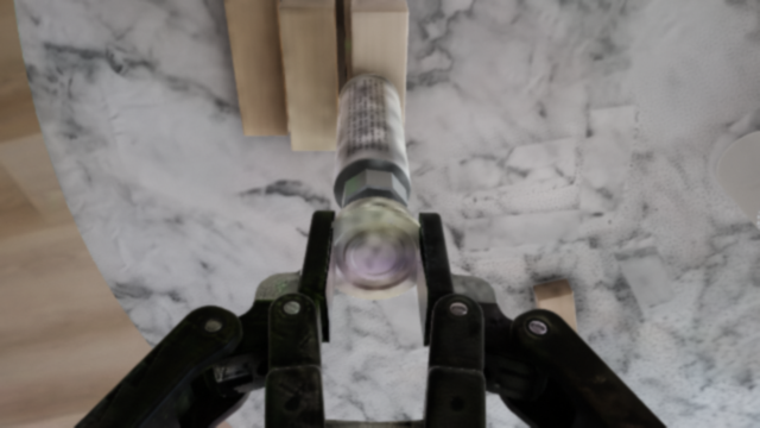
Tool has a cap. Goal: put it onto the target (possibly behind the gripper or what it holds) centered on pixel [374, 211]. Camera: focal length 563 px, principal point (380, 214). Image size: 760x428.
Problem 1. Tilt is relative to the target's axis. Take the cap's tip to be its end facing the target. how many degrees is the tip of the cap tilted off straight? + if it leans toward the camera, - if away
-4°

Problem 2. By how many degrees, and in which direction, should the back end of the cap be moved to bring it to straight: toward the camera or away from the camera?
4°, away from the camera

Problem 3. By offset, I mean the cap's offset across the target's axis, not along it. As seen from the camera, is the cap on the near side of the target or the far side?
near

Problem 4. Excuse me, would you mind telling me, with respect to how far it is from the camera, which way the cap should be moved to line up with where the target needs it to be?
Farther from the camera
